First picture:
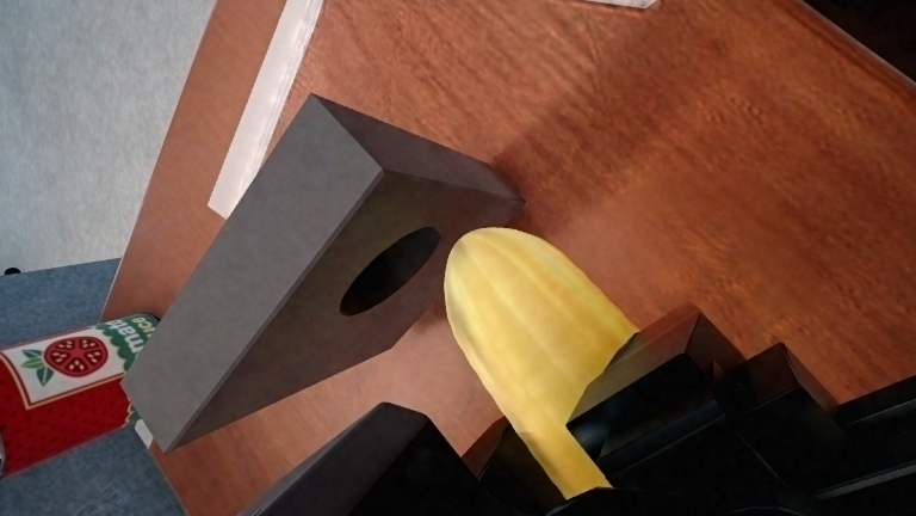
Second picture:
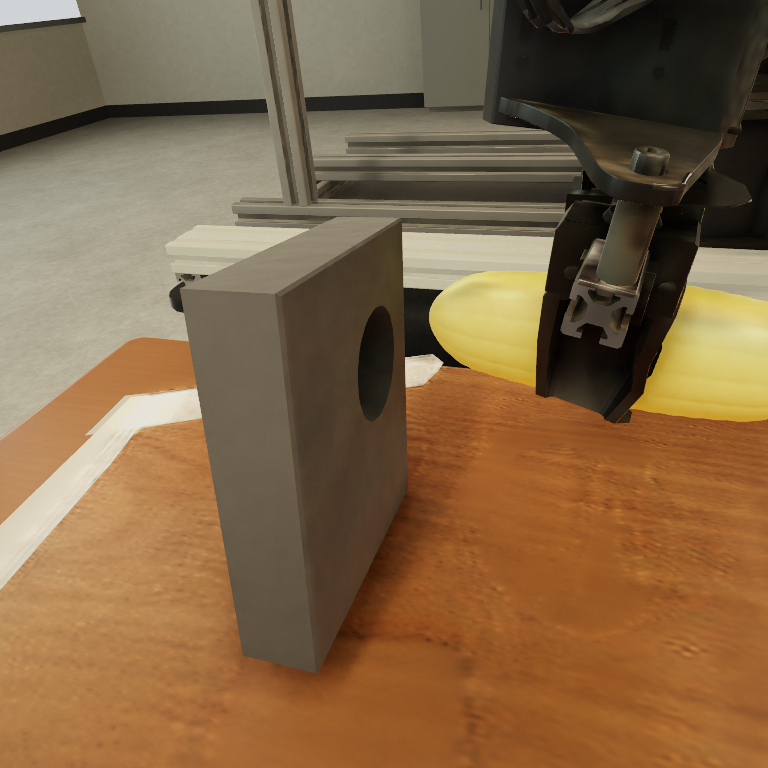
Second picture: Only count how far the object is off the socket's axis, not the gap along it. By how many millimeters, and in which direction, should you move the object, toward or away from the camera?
16 mm toward the camera

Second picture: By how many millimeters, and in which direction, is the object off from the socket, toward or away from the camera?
16 mm away from the camera

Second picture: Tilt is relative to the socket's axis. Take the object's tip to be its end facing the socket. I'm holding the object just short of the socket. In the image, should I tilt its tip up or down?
Down

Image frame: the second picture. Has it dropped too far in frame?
No

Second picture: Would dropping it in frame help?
Yes

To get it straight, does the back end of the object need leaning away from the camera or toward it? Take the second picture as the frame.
Away from the camera
